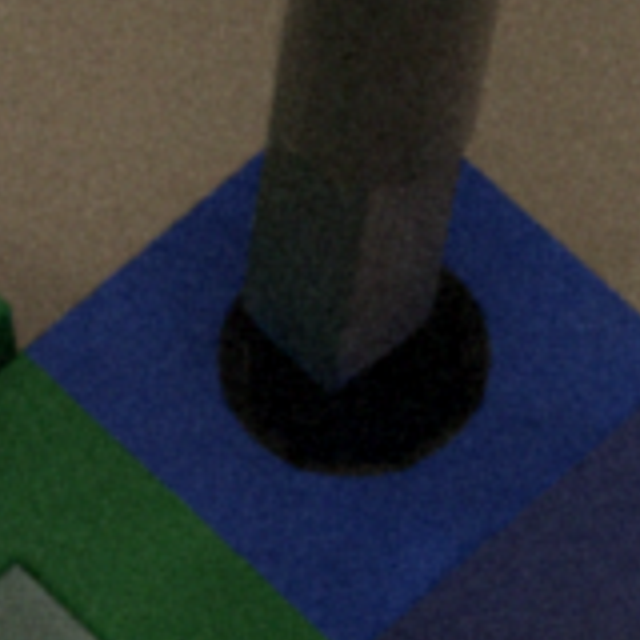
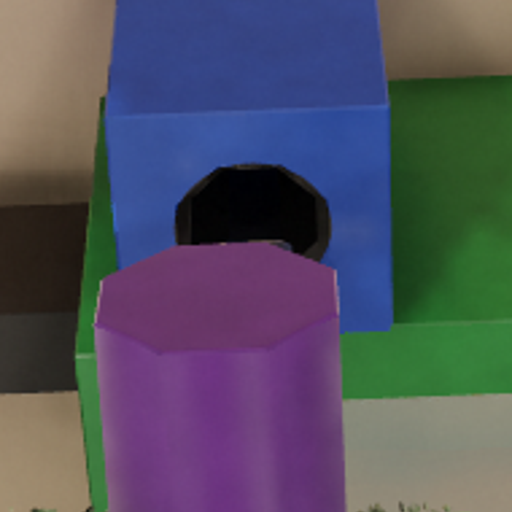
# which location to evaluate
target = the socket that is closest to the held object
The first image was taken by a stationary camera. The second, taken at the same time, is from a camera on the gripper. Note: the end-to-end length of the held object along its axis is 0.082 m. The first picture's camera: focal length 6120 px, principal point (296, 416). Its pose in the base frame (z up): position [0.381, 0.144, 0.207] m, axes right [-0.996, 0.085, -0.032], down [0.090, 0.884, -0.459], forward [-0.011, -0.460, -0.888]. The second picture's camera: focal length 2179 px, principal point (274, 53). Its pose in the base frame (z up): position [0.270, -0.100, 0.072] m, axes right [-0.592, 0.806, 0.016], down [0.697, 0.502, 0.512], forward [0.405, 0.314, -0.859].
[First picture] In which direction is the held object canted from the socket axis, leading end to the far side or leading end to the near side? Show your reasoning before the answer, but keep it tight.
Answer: If it were straight, the held object would be seen about 28° from end-on
It's seen about 36° from end-on
Its back end leans 36 - 28 = 8° to the far side, so its leading end points to the near side
=> near side

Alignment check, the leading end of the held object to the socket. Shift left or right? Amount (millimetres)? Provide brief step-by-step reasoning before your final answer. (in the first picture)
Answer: Leading end at (331, 335), socket at (354, 355)
Gap along the axis ≈ 4.5 mm
Pushed straight in, it lands at (333, 371)
Its miss has a component of 21.8 px left
Scale that way ≈ 17.13 px/mm
Offset = 21.8 / 17.13 = 1.3 mm
=> 1.3 mm right

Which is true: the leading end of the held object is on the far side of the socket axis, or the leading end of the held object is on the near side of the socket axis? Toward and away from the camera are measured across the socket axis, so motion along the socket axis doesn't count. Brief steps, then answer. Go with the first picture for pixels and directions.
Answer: The first picture: leading end at (331, 335), socket at (354, 355)
The second picture: leading end at (252, 268), socket at (252, 228)
Let g be the gap along the axis, d the offset away from the first picture's camera, and s the offset to the right in the first picture
s ≈ -1.3 mm
In the first picture it looks 1.3 mm out along the axis: 0.47 g + 0.88 d = 1.3
In the second picture it looks 3.9 mm out along the axis: 0.58 g - 0.51 d - 0.63 s = 3.9
Solving: g = 4.5 mm, d = -0.9 mm
=> near side

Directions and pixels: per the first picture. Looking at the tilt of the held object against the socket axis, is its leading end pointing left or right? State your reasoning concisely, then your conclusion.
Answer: Leading end at (331, 335)
30 mm back along its center line: (388, 9)
If it were straight, that would be at (315, 70)
The difference has a component of 76.2 px right
At about 18.68 px/mm, that's 76.2 / 18.68 = 4.1 mm
Its back end leans asin(4.1 / 30) = 8° that way, so its leading end points left
=> left

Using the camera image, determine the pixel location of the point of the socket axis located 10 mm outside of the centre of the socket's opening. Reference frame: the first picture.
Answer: (349, 273)

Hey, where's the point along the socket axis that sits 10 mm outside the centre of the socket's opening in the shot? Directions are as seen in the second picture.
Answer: (253, 288)

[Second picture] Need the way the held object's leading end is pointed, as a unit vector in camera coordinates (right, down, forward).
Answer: [0.00, -0.34, 0.94]

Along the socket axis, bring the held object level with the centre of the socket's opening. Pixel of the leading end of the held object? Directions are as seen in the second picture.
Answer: (252, 241)

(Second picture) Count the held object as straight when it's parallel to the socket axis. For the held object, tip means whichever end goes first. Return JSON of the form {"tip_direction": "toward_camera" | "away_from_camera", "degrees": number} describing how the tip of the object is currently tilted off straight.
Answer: {"tip_direction": "away_from_camera", "degrees": 11}

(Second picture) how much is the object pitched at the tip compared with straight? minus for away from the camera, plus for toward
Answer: -11°
